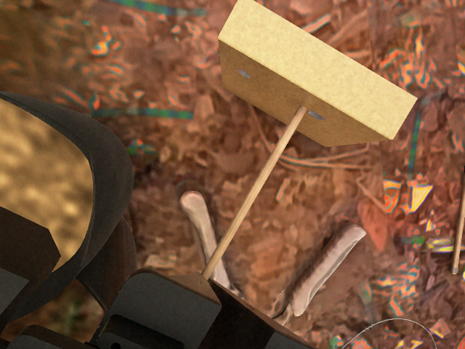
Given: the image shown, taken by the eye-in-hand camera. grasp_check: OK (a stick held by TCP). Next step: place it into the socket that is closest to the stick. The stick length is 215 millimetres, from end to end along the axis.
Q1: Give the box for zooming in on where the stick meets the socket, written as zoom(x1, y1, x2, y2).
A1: zoom(250, 60, 350, 160)
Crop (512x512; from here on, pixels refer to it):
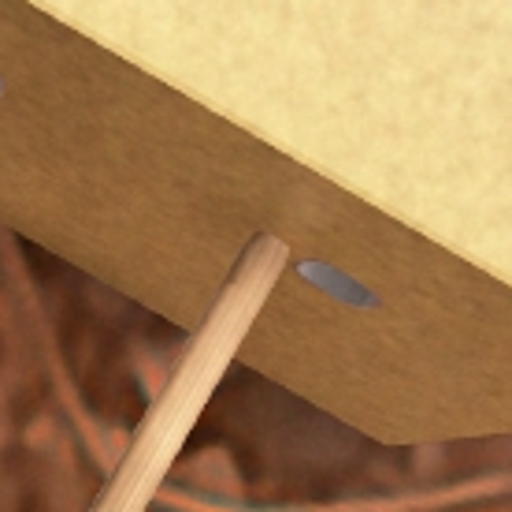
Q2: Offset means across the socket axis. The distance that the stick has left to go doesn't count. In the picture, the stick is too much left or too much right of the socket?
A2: Too much left
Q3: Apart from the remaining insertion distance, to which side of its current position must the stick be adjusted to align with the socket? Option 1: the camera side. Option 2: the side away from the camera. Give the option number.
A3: 2
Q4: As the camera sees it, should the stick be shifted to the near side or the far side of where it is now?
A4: the far side
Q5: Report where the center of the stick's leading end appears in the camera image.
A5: (271, 242)
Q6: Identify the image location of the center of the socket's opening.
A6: (337, 284)
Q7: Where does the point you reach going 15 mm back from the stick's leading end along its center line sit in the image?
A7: (205, 356)
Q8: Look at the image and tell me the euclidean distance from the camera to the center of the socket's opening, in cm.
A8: 16.0 cm
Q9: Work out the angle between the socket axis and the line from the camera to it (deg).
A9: 72.8
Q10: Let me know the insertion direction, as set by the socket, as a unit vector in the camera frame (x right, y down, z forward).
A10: [0.49, -0.87, -0.05]
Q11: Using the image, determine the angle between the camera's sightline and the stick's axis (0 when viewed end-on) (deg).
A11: 68.7
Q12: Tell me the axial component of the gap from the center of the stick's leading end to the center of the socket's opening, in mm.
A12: 0.9
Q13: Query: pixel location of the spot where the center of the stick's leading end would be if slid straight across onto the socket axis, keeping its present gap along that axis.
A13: (333, 291)
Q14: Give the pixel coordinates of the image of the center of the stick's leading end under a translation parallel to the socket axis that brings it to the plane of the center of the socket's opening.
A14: (275, 234)
